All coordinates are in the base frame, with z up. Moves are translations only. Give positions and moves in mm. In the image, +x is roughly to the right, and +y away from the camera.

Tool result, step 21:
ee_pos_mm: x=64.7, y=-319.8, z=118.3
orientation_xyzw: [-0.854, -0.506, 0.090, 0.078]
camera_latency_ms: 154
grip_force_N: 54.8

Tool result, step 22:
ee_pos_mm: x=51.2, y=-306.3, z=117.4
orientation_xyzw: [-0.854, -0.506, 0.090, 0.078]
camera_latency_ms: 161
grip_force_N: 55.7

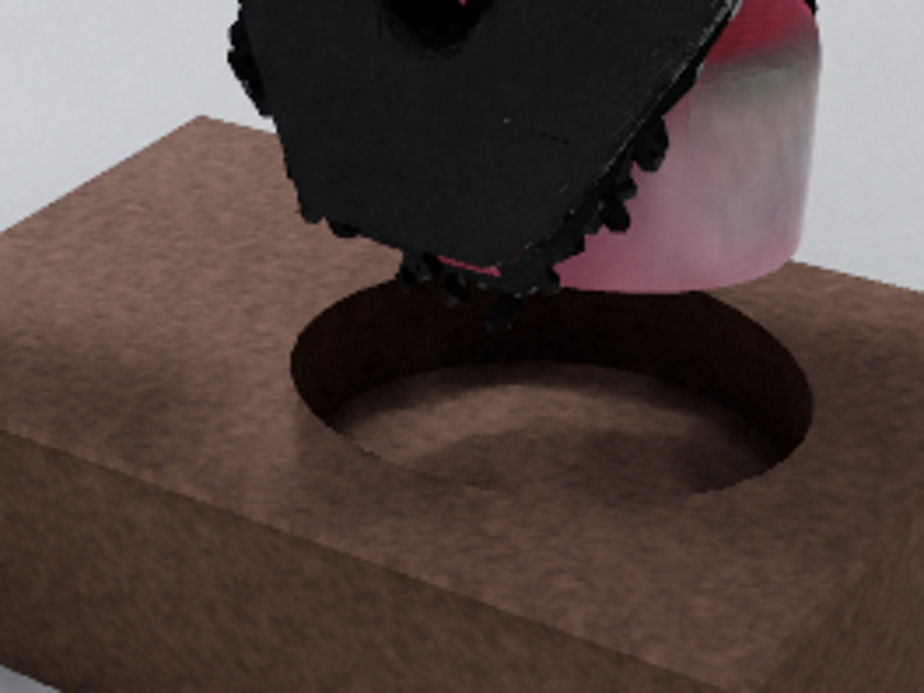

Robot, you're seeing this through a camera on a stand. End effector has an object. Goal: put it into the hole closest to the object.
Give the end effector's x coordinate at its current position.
51.2
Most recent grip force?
55.7 N
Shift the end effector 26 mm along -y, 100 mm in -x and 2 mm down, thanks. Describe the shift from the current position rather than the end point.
x=-100.0, y=-26.0, z=-2.0
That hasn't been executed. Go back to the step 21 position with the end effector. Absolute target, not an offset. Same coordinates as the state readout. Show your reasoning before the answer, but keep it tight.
Now at x=51.2, y=-306.3, z=117.4
Move by x=13.5, y=-13.5, z=0.9
x: 51.2 + 13.5 = 64.7
y: -306.3 - 13.5 = -319.8
z: 117.4 + 0.9 = 118.3
Final answer: x=64.7, y=-319.8, z=118.3
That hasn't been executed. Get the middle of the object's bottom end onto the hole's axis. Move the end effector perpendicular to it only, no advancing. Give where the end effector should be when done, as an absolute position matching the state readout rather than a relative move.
x=51.2, y=-306.7, z=117.4
